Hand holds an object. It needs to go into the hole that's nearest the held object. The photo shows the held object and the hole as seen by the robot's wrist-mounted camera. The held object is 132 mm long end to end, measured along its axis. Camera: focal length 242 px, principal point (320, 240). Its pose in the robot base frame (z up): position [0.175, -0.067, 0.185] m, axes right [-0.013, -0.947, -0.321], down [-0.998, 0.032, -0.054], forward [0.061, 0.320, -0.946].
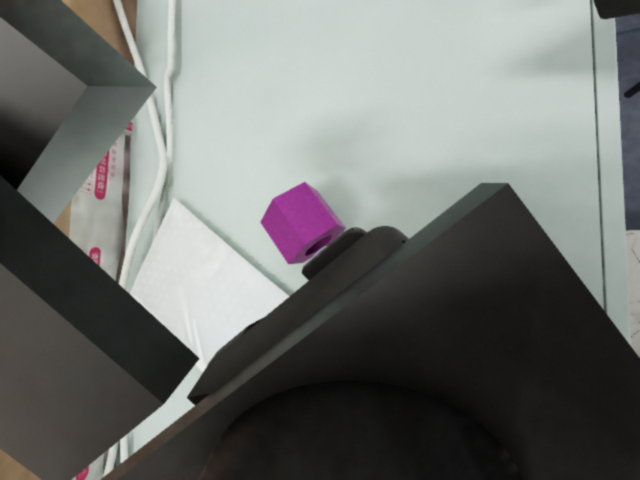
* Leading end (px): (321, 250)
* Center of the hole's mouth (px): (318, 245)
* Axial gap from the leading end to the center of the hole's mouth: 4 mm
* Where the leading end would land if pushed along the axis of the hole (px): (318, 246)

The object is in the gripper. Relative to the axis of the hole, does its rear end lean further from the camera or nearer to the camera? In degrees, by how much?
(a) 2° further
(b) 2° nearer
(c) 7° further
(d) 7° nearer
d

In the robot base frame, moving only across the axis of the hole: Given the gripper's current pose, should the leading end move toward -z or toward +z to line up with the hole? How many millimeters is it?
0 mm

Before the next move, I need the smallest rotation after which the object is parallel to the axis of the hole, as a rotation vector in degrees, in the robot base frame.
[4, -6, -2]

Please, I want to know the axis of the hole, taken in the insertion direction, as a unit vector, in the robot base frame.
[0.81, 0.59, 0.00]

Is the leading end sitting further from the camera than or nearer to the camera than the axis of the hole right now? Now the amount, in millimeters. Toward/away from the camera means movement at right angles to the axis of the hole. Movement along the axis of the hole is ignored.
Hard to tell from this view: somewhere between 4 mm nearer and 8 mm further. A closer look or another angle would help.
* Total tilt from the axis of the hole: 7°
